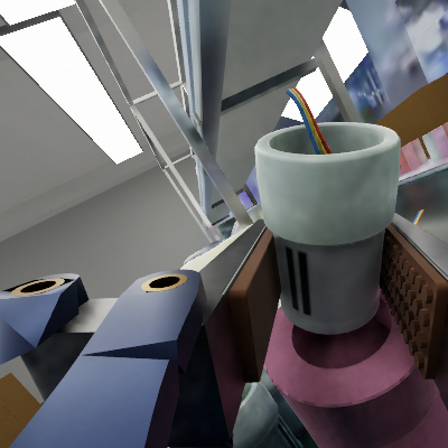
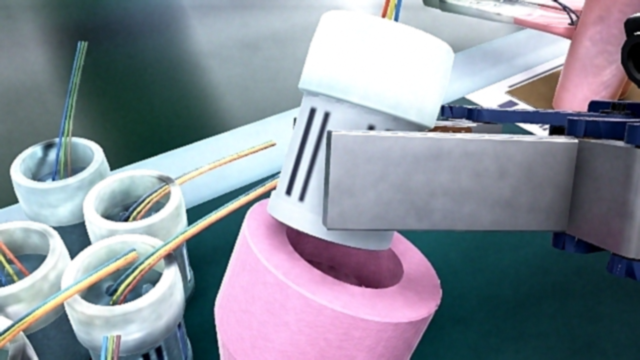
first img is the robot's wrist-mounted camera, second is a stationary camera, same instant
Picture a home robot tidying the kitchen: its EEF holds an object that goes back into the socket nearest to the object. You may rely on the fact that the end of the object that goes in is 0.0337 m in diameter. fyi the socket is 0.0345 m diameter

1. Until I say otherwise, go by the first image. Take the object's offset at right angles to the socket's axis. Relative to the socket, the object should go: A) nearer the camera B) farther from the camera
A
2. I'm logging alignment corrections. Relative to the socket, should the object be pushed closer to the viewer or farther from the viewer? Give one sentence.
It should be pushed closer to the viewer.
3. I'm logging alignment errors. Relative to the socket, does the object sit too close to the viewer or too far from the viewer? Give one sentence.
It sits too far from the viewer.
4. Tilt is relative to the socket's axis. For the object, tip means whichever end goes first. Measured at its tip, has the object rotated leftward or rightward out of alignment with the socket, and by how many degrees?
Leftward, 15°
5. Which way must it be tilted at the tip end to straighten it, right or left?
right
